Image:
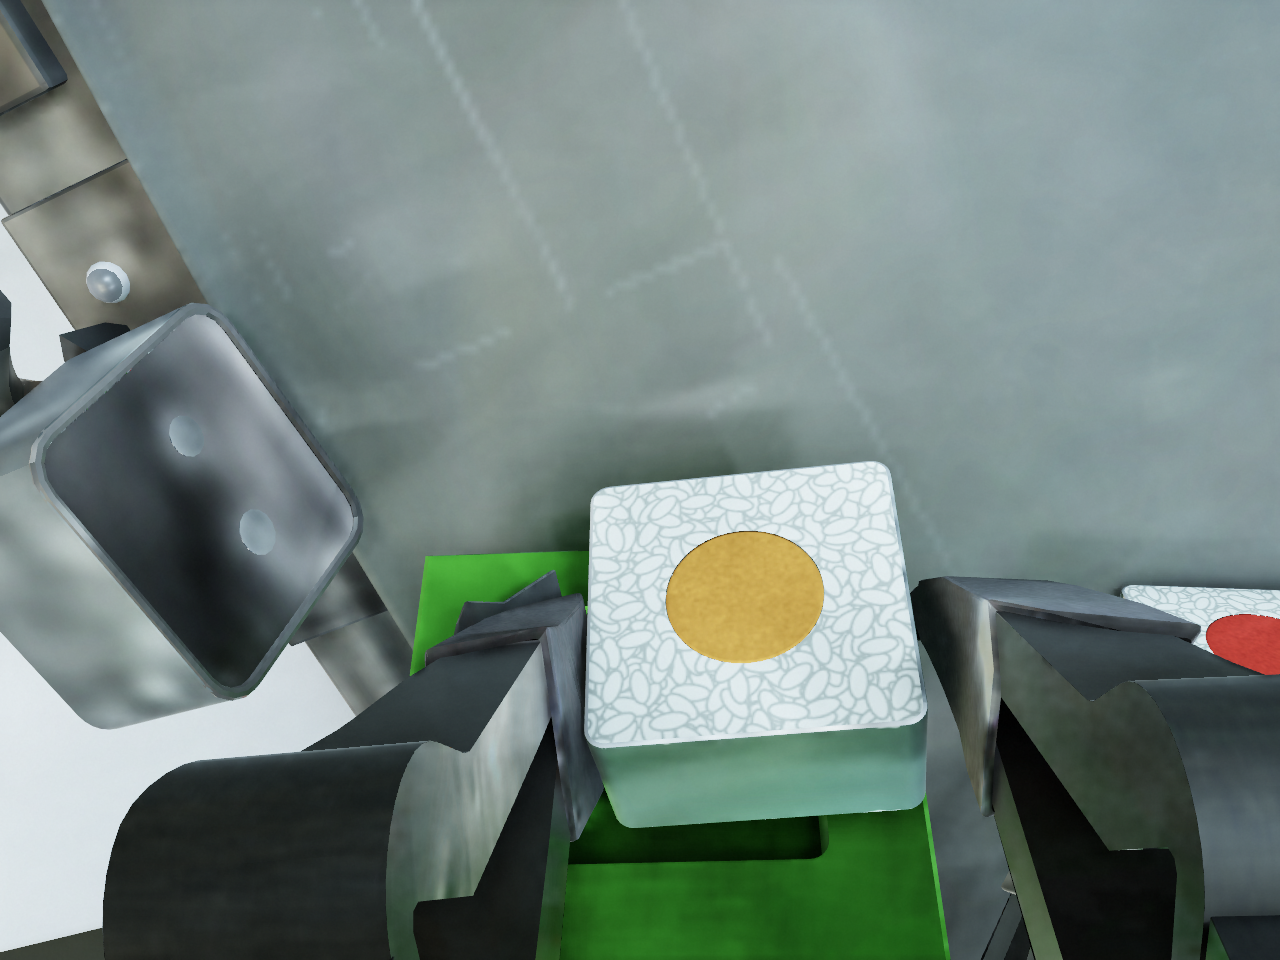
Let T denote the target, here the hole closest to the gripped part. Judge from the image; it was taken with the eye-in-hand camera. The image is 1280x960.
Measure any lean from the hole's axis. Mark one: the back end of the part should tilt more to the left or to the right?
right
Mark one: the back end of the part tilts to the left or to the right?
left
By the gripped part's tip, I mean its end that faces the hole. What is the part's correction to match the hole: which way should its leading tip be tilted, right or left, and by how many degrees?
Left, 5.3 degrees
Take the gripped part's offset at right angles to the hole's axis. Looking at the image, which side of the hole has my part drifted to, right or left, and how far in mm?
Right, 12 mm
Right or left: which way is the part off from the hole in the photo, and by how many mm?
Right, 12 mm
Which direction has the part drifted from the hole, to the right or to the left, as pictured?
It has drifted to the right.
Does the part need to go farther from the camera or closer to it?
Closer to the camera, by 3 mm.
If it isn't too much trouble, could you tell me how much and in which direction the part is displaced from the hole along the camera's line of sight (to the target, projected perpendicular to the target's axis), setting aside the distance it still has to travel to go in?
3 mm away from the camera
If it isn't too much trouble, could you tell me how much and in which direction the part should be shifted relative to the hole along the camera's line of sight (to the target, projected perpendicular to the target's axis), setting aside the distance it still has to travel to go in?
3 mm toward the camera
